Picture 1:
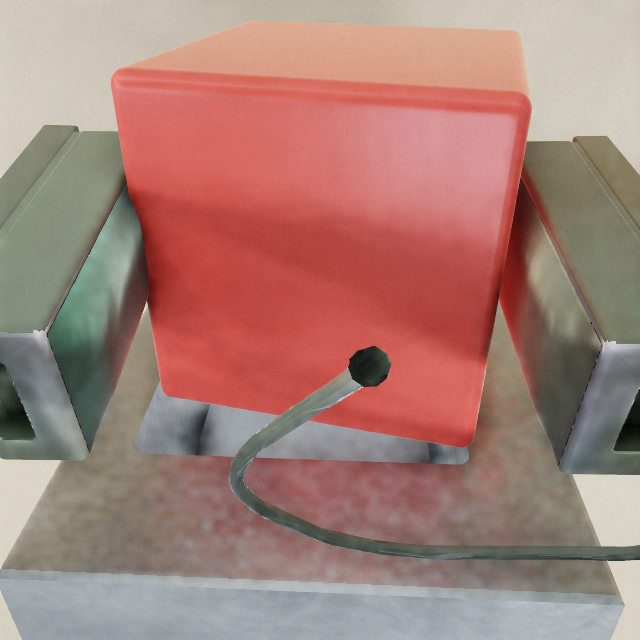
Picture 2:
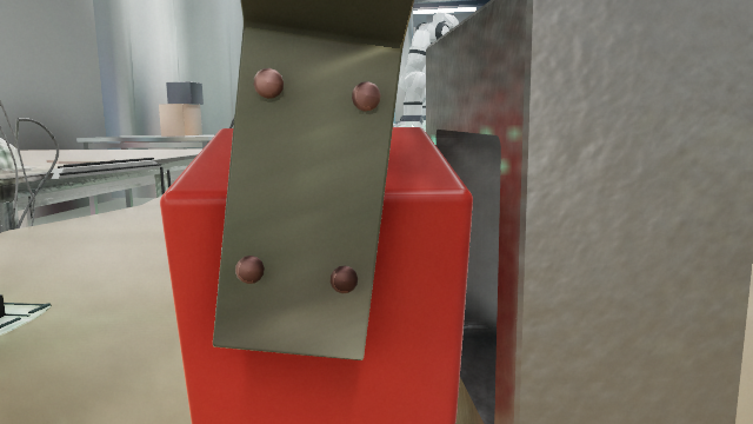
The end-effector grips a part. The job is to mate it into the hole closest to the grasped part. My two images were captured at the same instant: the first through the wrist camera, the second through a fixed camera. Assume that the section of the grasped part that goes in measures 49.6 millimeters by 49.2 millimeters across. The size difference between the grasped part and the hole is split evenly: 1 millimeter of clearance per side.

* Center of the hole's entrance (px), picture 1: (308, 358)

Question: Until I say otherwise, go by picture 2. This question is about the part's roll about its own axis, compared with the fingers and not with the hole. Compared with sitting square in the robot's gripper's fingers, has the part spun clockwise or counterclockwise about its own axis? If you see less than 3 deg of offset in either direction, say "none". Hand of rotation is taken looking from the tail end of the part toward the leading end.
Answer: Clockwise

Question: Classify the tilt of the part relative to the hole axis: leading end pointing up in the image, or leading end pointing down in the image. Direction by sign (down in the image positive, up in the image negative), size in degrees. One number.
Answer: 0
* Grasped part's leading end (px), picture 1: (341, 339)
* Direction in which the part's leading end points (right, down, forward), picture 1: [0.00, 0.85, 0.53]
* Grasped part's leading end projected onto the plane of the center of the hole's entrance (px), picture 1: (341, 352)
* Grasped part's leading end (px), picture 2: (439, 261)
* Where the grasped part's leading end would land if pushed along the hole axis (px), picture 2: (452, 260)
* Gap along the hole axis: 0.003 m
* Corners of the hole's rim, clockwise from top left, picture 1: (200, 287), (433, 293), (471, 464), (128, 453)

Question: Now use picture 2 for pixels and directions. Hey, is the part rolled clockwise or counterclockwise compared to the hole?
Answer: Clockwise

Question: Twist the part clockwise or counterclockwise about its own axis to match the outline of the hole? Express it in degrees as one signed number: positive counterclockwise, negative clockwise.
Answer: 11
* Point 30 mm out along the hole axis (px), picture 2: (314, 262)
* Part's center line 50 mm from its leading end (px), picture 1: (348, 45)
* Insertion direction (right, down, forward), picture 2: [1.00, -0.03, 0.08]

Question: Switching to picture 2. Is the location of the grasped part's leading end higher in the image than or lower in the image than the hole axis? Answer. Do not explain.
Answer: Lower

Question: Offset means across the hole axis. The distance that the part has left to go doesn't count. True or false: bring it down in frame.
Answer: False

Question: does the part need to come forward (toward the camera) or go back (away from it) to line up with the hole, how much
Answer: forward, 6 mm
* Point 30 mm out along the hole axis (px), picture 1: (306, 204)
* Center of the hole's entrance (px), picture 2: (459, 257)

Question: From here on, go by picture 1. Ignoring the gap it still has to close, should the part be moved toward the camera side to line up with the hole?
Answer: Yes

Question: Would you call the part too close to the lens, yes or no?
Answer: No
